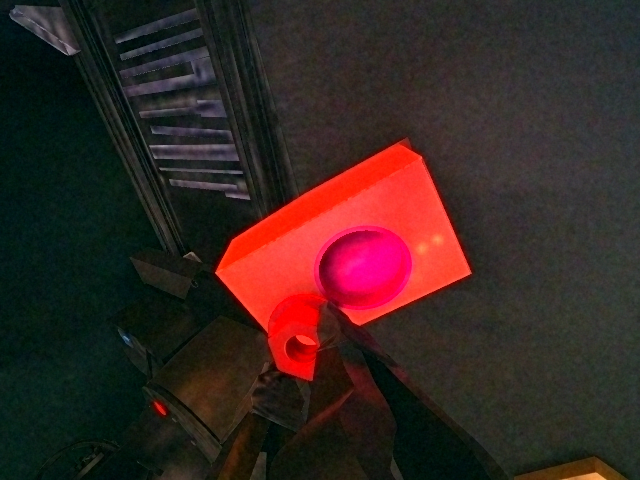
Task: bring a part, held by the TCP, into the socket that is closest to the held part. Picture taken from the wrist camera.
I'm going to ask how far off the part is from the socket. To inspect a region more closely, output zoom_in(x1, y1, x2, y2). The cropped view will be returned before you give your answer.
zoom_in(210, 160, 530, 480)
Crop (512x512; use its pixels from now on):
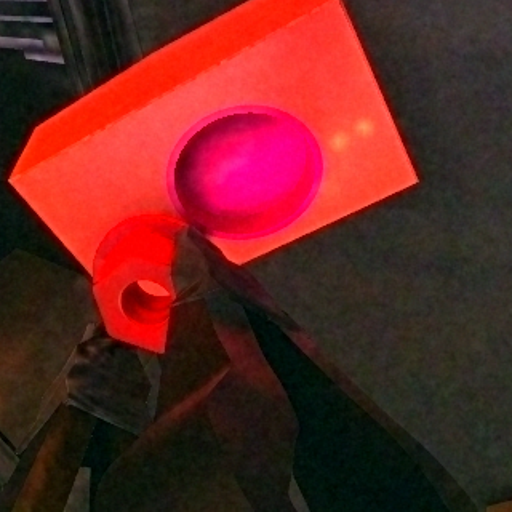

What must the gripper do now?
Swing the part's back end 10 deg right and 13 deg away from the camera, pivoting on its leading end. Move the part 26.2 mm right and 17.5 mm towards the camera. Then push it straight in.

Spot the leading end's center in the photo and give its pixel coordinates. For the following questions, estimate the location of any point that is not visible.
(158, 274)

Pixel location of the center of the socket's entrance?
(244, 177)

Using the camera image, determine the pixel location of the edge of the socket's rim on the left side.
(174, 186)

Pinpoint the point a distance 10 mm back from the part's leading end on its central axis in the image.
(149, 296)

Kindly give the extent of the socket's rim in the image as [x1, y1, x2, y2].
[174, 112, 314, 233]

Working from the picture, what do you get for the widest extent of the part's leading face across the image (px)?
131

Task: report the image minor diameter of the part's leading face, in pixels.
114

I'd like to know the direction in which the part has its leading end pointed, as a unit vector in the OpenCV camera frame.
[0.17, -0.24, 0.95]

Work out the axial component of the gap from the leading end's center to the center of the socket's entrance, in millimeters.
13.6

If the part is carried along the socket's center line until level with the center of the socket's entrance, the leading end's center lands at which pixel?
(158, 240)
